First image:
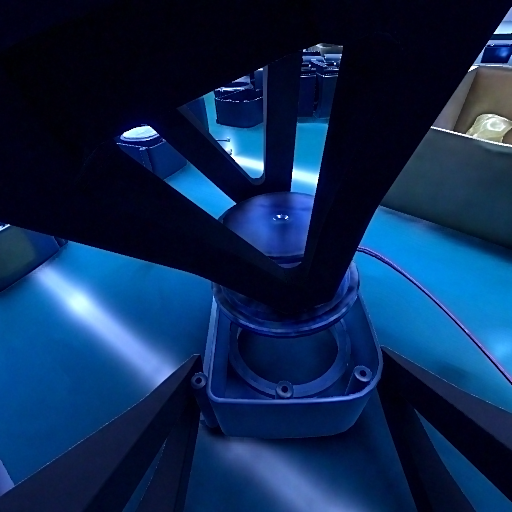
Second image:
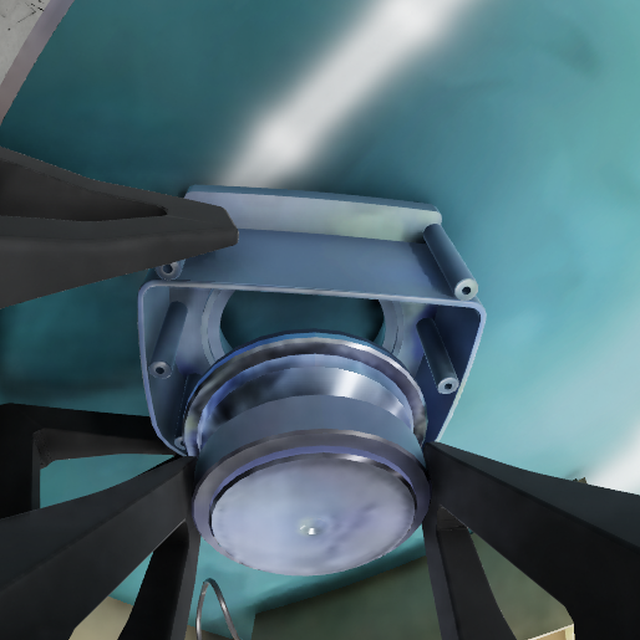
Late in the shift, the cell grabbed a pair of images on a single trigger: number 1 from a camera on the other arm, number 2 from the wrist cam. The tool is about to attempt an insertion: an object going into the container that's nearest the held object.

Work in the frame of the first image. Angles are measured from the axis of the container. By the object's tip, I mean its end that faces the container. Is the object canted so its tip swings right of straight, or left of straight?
Right
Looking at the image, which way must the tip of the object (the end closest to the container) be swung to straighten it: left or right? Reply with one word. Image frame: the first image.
left
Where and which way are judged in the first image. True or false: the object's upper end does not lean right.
true
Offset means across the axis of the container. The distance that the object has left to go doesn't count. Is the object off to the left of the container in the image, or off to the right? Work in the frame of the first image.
It's off to the left.
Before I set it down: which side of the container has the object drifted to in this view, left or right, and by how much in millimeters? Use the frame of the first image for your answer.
Left, 2.7 millimeters
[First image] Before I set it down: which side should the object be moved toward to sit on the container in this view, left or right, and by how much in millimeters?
Right, 2.7 millimeters
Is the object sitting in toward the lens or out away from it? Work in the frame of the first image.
in
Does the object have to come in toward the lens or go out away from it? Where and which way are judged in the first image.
out
